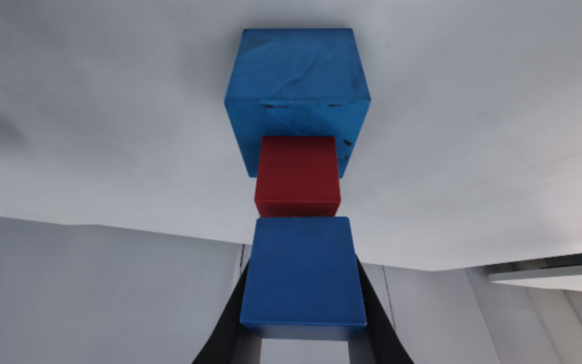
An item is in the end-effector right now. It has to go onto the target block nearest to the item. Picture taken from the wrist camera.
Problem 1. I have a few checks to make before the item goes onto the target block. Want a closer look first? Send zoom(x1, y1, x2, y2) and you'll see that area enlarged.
zoom(160, 124, 400, 364)
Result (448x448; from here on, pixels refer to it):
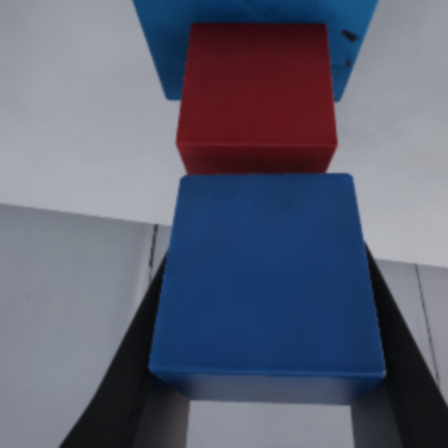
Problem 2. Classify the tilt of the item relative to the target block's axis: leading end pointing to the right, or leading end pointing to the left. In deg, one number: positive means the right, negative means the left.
0.2
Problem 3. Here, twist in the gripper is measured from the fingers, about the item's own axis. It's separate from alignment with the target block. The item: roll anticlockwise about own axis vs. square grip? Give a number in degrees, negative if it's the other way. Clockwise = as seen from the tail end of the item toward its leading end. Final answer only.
0.9
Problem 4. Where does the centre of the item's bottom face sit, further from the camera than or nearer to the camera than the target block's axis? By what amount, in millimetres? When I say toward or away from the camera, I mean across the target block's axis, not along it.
0 mm
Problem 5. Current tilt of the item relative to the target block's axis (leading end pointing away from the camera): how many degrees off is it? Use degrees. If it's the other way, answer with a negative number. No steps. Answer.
11.7
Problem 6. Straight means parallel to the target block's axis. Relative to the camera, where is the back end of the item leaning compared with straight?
Toward the camera
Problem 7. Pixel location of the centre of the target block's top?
x=255, y=176
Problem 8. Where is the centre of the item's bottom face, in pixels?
x=267, y=212
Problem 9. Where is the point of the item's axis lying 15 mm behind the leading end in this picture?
x=267, y=293
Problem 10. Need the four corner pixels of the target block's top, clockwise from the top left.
x=173, y=144, x=340, y=147, x=315, y=200, x=194, y=198
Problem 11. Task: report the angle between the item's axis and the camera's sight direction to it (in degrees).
62.6
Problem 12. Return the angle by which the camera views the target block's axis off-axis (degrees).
69.3
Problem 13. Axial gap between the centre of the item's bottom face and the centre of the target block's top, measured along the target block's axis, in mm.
7 mm
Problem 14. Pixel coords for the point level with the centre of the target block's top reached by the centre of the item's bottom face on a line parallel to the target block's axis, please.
x=267, y=177
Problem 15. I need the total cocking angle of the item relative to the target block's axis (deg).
11.7
